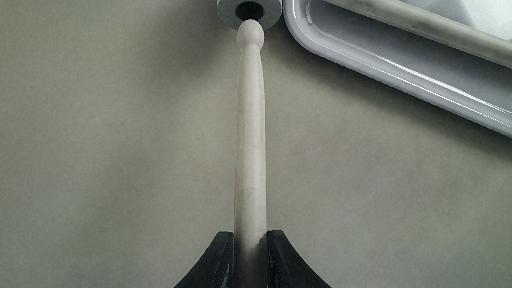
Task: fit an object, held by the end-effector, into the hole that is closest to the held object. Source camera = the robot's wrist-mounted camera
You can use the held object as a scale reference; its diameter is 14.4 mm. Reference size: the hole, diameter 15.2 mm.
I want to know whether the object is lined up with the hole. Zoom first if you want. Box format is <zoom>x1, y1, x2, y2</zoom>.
<zoom>190, 0, 340, 150</zoom>
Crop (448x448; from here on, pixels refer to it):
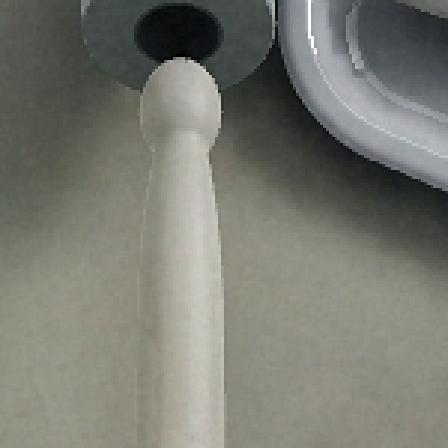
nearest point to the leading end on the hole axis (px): x=178, y=81
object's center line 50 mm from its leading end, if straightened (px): x=181, y=326
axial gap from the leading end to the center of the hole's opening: 10 mm
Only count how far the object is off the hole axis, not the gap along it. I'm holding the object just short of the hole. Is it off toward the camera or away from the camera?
It's off toward the camera.
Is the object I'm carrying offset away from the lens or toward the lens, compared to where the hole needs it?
It's offset toward the lens.
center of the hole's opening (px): x=178, y=35
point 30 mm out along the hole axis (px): x=179, y=177
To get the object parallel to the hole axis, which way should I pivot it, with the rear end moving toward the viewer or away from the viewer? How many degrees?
away, 1 degree
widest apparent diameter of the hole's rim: 81 px
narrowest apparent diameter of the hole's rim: 58 px
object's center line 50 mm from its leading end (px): x=180, y=325
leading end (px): x=180, y=65
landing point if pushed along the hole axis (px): x=180, y=18
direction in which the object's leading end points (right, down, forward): [0.00, -0.96, 0.27]
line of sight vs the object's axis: 51 degrees
